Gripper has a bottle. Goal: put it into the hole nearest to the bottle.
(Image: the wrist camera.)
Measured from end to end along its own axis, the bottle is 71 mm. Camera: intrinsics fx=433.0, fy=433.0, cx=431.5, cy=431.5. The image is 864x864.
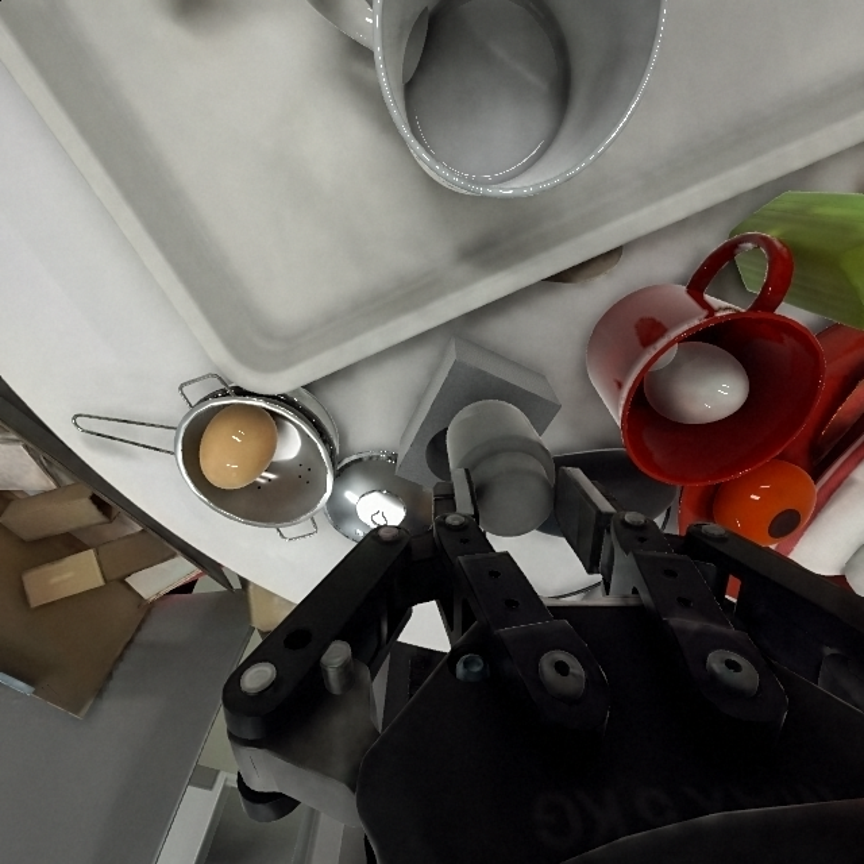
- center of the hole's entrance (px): [463, 455]
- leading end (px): [488, 436]
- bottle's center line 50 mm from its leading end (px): [504, 477]
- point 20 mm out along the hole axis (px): [465, 474]
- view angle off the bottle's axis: 21.4 degrees
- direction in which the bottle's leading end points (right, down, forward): [-0.01, -0.33, 0.94]
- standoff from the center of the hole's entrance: 20.8 mm
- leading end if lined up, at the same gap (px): [465, 475]
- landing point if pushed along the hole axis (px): [484, 418]
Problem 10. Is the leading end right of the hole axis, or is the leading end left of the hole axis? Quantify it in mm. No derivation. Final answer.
right, 14.9 mm
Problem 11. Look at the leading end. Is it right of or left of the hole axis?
right
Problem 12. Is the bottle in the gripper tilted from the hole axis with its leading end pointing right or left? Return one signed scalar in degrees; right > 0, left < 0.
-3.3
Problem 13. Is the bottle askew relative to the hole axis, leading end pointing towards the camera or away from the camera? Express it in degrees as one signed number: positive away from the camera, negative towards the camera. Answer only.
10.2
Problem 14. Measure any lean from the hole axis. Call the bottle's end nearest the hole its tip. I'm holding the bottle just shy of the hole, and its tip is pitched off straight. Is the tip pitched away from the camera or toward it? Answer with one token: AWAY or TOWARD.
AWAY
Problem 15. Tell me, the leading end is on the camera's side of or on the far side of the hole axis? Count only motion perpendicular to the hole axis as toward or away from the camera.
camera's side
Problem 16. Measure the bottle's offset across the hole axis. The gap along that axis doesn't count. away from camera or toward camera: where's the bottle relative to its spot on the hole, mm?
toward camera, 22.8 mm
